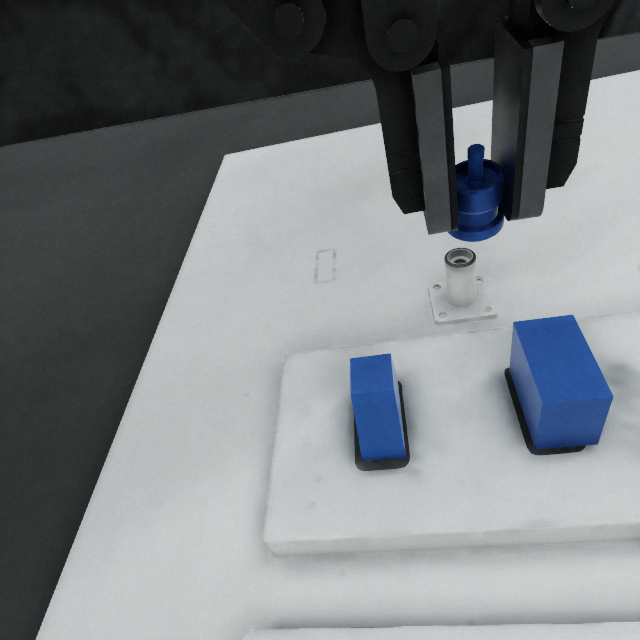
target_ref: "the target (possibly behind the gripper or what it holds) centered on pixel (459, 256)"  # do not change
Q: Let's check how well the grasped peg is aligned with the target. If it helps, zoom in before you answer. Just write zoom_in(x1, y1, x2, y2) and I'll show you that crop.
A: zoom_in(400, 110, 640, 350)
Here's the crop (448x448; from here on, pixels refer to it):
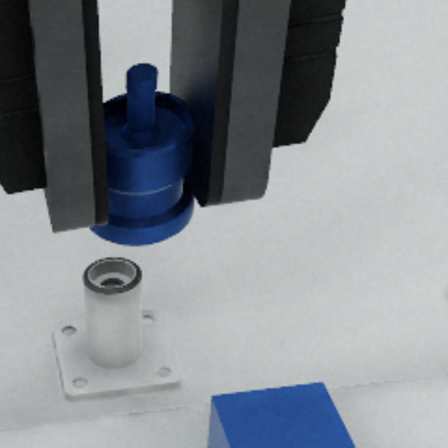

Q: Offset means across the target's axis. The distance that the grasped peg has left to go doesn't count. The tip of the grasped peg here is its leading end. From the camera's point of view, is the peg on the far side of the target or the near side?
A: The near side

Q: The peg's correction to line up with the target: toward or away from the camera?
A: Away

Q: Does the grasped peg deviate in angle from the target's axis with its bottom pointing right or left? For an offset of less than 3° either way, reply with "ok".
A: ok

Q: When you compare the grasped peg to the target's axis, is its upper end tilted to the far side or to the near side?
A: Near side

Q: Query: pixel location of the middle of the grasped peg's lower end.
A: [137, 212]

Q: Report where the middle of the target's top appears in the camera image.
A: [111, 273]

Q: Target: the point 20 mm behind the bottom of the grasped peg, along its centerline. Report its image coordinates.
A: [141, 85]

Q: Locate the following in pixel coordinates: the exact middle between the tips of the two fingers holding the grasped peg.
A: [140, 130]

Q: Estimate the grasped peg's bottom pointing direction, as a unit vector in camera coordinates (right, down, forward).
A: [0.22, 0.61, 0.76]

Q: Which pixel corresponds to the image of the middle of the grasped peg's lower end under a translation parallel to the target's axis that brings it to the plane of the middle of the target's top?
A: [138, 275]

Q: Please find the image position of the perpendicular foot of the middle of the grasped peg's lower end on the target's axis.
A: [110, 210]

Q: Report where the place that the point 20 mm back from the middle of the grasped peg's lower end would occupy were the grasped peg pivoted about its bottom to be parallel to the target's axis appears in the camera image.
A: [137, 74]
